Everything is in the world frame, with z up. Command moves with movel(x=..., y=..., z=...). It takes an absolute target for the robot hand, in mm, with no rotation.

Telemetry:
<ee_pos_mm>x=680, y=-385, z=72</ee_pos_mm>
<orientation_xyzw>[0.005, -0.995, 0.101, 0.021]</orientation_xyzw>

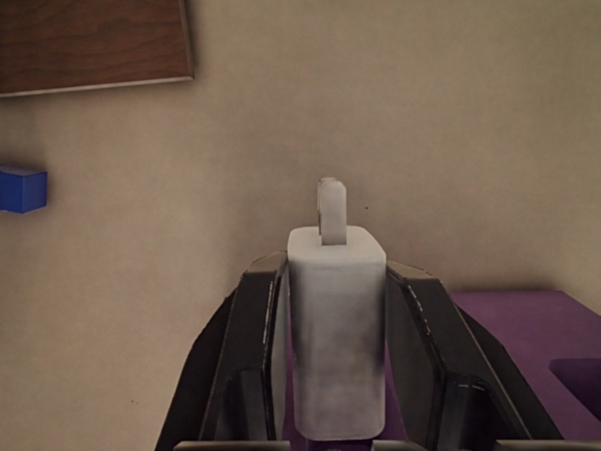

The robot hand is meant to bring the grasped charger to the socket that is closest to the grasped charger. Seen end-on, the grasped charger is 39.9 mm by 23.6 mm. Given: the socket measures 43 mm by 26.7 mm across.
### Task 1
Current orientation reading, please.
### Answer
[0.005, -0.995, 0.101, 0.021]
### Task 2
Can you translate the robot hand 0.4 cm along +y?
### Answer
movel(x=680, y=-381, z=72)
